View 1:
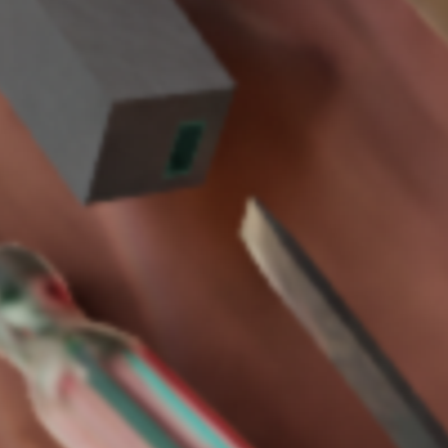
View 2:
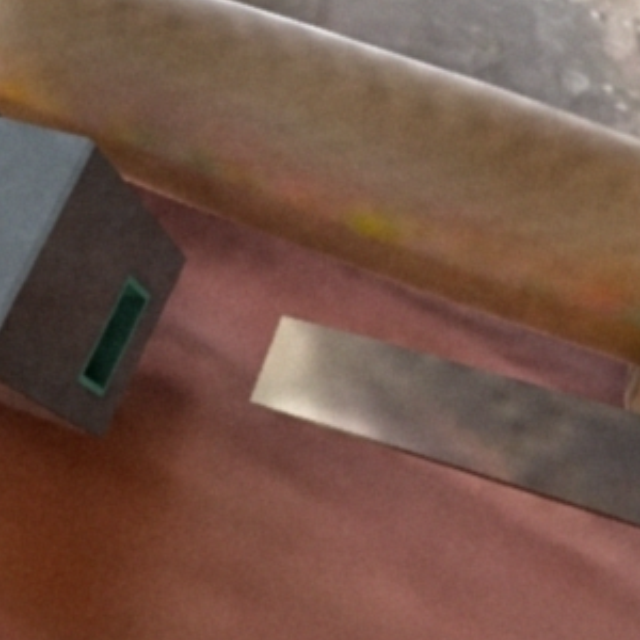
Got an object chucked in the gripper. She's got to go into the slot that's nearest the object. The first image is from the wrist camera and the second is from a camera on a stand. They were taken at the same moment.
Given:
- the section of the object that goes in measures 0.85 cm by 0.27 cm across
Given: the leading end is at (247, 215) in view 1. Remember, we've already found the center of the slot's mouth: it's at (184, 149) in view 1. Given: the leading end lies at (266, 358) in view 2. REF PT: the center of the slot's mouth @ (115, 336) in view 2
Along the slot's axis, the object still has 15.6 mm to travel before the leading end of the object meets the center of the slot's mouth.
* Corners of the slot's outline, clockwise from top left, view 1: (180, 126), (204, 123), (189, 170), (165, 174)
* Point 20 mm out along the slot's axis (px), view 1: (257, 248)
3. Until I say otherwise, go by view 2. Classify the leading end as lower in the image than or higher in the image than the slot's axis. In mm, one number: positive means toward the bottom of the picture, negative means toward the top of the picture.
-2
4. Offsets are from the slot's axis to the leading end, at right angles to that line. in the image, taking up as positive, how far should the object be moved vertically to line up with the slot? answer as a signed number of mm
-2 mm
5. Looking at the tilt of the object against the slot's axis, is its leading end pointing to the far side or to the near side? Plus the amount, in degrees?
2 degrees to the near side
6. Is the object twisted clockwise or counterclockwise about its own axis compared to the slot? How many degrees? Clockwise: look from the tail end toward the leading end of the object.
4 degrees counterclockwise
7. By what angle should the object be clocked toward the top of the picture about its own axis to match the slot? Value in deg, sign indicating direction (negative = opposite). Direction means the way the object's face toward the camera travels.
4
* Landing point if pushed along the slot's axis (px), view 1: (189, 137)
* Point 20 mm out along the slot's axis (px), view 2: (299, 395)
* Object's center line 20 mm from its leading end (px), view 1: (325, 315)
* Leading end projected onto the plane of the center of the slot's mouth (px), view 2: (127, 315)
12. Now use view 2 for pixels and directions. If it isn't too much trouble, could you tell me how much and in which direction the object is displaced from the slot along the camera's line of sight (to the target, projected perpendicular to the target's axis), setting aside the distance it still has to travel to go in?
1 mm away from the camera
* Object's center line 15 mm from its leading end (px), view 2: (420, 405)
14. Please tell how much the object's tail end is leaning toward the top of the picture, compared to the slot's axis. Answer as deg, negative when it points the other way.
1
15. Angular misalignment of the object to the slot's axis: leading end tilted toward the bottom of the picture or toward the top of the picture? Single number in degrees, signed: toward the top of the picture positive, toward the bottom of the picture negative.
-1
